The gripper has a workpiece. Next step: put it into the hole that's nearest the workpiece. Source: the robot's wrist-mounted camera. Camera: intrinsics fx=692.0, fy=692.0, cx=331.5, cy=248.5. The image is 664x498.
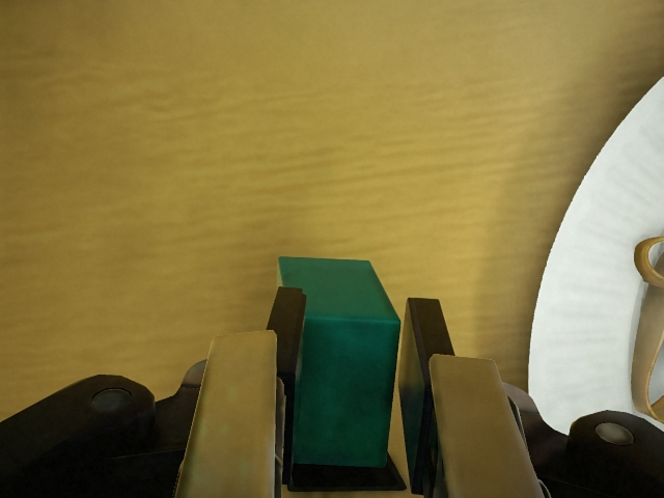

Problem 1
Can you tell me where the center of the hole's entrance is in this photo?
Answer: x=335, y=455
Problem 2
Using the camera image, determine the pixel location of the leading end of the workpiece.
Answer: x=324, y=422
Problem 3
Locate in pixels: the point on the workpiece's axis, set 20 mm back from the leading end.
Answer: x=327, y=345
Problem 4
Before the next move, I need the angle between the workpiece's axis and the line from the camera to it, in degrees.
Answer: 55°
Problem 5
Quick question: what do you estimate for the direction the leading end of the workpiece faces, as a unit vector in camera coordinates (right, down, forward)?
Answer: [-0.03, 0.93, 0.36]
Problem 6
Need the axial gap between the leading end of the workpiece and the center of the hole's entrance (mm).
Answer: 11 mm
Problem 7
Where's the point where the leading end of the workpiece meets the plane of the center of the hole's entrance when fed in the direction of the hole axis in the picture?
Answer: x=325, y=466
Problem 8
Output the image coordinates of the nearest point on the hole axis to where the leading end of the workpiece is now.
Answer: x=334, y=412
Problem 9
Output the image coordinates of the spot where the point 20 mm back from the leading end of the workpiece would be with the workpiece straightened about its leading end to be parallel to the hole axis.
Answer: x=321, y=337
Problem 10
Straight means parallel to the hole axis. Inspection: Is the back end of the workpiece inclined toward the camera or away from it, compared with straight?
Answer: The back end is inclined 14° toward the camera.
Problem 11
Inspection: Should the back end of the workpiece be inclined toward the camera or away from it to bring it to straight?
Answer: The back end should be inclined 14° away from the camera.
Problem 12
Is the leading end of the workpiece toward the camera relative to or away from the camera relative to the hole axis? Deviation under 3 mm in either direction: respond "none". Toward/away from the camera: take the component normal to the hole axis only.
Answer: toward
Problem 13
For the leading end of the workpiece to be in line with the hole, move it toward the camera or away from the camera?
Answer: away
